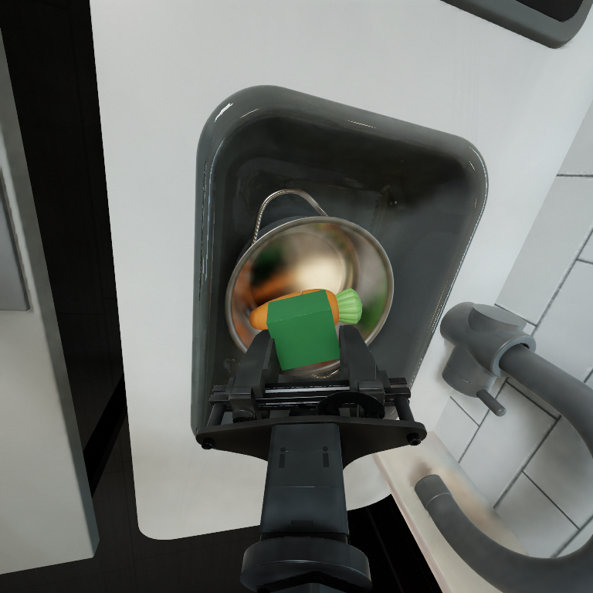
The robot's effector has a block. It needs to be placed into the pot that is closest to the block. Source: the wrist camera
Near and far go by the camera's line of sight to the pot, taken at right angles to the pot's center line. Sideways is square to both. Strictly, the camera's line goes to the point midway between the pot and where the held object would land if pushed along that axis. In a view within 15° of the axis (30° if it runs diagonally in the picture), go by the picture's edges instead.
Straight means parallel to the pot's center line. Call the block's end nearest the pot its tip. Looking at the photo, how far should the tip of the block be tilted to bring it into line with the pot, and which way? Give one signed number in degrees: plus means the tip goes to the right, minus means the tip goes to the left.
-11°
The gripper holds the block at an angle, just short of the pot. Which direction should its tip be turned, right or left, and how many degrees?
Left, 11 degrees
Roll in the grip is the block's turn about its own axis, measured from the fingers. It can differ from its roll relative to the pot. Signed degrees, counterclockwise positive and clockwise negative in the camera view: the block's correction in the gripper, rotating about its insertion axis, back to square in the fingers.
-7°
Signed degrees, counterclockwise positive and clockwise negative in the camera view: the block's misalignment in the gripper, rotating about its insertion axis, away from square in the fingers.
7°
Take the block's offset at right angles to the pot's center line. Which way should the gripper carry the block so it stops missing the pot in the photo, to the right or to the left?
It should carry it to the right.
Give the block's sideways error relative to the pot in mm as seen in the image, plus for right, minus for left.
-11.9 mm
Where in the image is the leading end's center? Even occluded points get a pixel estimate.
(302, 318)
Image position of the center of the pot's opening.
(315, 306)
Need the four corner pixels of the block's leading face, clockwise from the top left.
(268, 302), (325, 289), (334, 334), (282, 345)
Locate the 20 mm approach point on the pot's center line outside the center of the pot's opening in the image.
(324, 320)
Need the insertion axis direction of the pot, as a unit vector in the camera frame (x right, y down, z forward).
[-0.23, -0.40, 0.89]
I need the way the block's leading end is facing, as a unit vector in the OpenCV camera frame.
[-0.05, -0.45, 0.89]
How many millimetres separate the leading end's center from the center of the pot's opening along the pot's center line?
4.3 mm
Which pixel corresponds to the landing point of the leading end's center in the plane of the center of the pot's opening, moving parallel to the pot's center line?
(301, 315)
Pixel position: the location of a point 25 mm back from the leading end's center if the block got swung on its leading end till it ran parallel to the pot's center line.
(312, 338)
